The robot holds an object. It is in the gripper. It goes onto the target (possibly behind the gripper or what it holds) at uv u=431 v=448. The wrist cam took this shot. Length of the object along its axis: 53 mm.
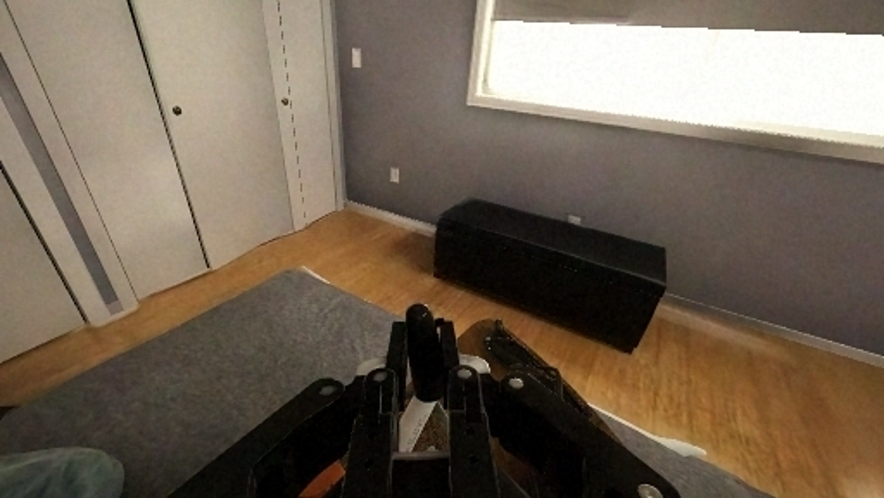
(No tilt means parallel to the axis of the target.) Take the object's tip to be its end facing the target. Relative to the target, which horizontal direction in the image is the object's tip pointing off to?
Right

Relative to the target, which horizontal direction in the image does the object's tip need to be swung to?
Left

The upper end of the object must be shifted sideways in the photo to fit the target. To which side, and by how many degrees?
Right, 8°

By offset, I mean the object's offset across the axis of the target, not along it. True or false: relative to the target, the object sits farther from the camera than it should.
True

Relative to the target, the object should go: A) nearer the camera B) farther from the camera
A

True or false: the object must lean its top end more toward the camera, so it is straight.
True
